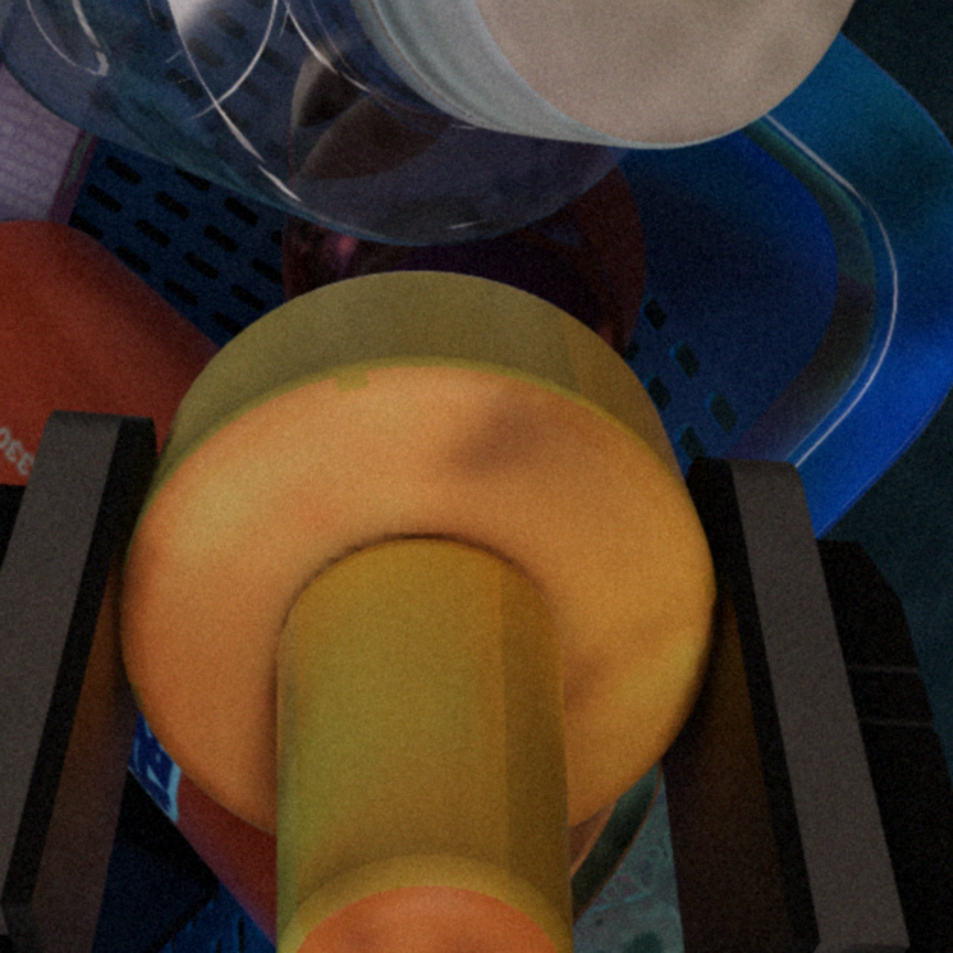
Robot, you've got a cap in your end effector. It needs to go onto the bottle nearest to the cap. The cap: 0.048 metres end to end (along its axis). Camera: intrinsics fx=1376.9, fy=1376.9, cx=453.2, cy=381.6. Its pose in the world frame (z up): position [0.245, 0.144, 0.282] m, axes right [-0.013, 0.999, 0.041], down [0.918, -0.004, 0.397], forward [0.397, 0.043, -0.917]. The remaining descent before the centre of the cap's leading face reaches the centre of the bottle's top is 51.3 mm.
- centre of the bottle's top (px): (480, 364)
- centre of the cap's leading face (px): (417, 504)
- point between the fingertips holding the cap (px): (417, 567)
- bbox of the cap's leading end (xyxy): [161, 265, 668, 710]
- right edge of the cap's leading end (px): (670, 480)
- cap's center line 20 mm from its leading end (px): (420, 653)
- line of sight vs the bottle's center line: 23 degrees
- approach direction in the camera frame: [-0.04, -0.40, 0.92]
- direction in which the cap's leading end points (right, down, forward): [-0.03, -0.42, 0.91]
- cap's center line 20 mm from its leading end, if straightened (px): (422, 648)
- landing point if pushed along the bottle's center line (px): (409, 289)
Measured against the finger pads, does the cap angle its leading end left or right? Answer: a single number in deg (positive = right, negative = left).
0
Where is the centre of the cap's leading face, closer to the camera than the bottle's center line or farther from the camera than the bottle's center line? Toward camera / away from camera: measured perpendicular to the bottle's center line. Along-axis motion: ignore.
closer
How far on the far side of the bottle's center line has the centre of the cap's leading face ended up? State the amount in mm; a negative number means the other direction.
-10.1
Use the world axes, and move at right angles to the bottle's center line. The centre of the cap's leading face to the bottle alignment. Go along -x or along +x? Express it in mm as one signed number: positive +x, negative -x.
9.3
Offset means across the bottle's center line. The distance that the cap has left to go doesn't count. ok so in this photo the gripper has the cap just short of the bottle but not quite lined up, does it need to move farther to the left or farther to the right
farther to the right
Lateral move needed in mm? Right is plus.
7.3 mm
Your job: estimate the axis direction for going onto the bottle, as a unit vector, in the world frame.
[0.00, 0.00, -1.00]
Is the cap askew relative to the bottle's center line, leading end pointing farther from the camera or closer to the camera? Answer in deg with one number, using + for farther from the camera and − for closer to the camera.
-1
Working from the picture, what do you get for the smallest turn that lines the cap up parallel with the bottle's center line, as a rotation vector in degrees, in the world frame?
[0, -1, 0]
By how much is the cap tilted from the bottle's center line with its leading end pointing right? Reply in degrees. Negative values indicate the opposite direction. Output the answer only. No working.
1
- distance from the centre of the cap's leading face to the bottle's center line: 12.5 mm
